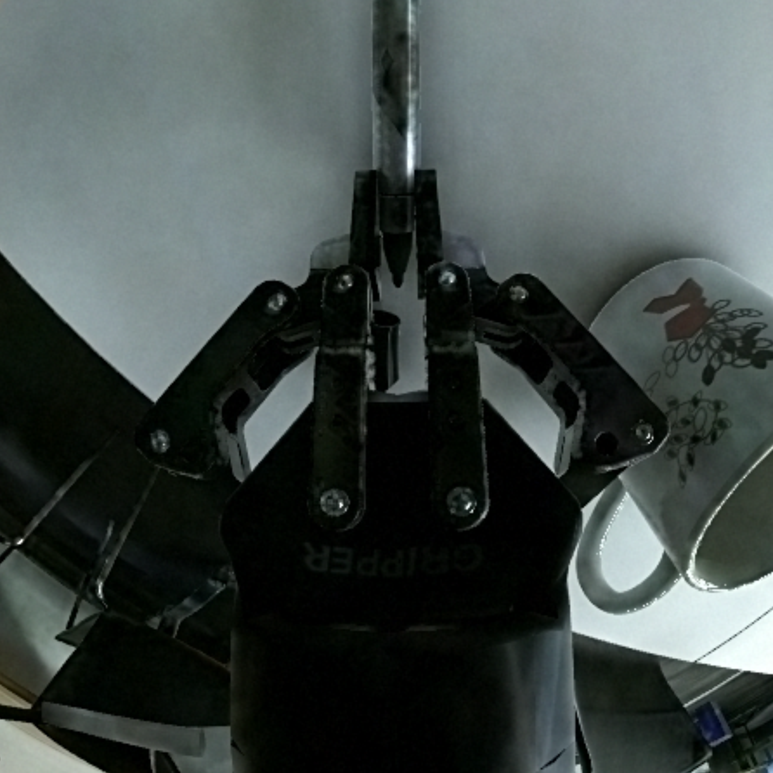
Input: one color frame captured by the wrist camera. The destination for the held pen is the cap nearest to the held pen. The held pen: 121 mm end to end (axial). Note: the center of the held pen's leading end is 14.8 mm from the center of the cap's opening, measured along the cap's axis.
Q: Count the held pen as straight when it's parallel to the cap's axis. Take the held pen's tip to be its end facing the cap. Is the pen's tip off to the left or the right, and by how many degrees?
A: The right, 11°
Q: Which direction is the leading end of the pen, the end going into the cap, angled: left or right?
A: right
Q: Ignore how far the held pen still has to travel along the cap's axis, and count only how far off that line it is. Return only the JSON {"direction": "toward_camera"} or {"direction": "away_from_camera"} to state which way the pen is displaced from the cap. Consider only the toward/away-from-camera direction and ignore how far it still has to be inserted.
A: {"direction": "toward_camera"}
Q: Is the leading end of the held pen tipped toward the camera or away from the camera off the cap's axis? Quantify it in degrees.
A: 7° away
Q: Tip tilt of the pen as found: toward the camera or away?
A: As found, the tip is tilted 7° away from the camera.
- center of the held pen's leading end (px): [398, 288]
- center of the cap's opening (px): [380, 318]
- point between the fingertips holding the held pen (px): [396, 188]
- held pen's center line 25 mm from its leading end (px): [397, 222]
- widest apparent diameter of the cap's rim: 36 px
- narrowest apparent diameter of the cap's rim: 14 px
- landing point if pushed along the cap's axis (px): [390, 324]
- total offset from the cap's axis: 5.9 mm
